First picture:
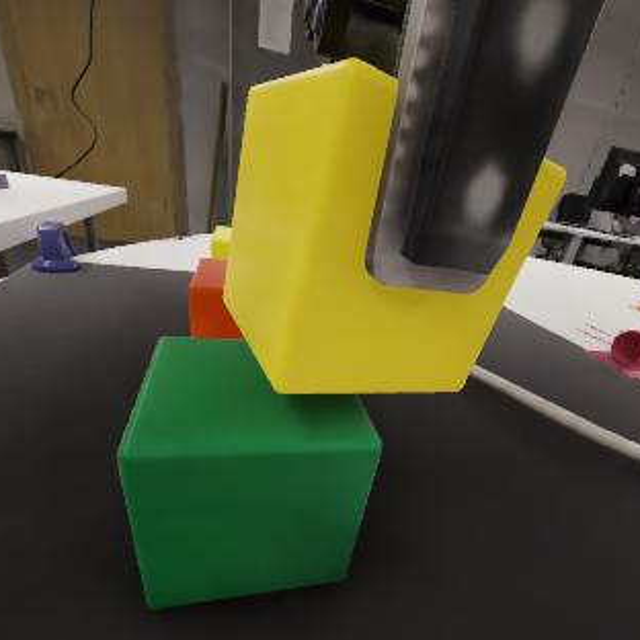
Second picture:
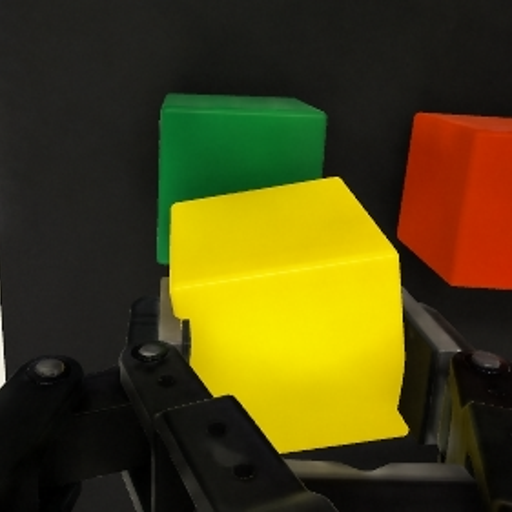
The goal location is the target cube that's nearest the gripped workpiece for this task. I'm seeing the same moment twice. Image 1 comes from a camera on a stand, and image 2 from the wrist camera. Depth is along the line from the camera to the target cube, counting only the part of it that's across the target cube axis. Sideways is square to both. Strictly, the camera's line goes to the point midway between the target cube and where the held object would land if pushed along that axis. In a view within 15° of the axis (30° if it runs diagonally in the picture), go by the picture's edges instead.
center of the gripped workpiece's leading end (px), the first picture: x=334, y=346
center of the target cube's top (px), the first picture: x=255, y=380
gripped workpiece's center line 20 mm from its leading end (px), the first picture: x=356, y=270
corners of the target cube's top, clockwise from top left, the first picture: x=158, y=333, x=332, y=341, x=387, y=443, x=112, y=454
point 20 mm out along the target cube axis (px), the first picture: x=259, y=299
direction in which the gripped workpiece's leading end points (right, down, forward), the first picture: [-0.26, 0.85, 0.47]
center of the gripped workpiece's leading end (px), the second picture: x=265, y=264
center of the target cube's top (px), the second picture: x=240, y=191
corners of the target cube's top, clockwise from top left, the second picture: x=160, y=106, x=329, y=112, x=314, y=271, x=156, y=265
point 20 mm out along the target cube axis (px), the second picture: x=246, y=209
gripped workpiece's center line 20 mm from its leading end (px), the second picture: x=275, y=298
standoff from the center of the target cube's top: 6.1 mm
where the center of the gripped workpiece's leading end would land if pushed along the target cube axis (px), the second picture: x=262, y=257
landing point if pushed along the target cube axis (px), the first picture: x=331, y=366

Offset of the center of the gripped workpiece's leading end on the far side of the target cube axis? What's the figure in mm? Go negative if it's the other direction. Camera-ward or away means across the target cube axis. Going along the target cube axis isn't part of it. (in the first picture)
12.3

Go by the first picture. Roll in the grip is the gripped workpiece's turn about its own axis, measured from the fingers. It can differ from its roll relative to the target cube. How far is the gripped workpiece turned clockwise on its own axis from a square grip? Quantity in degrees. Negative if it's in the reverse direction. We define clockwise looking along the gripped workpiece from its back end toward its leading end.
-12

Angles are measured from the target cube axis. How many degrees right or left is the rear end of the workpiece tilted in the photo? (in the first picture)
6° right.

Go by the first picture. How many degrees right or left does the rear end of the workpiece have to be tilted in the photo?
6° left.

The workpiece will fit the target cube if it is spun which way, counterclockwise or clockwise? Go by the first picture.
clockwise

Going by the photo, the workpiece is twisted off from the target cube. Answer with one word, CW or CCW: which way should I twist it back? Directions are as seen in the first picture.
CW

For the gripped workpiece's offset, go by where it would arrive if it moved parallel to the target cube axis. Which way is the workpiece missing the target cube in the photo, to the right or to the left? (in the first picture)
It's missing it to the right.

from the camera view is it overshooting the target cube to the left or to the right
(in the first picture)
to the right

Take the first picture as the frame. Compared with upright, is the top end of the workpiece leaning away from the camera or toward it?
away

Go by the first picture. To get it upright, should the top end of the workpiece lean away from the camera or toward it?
toward
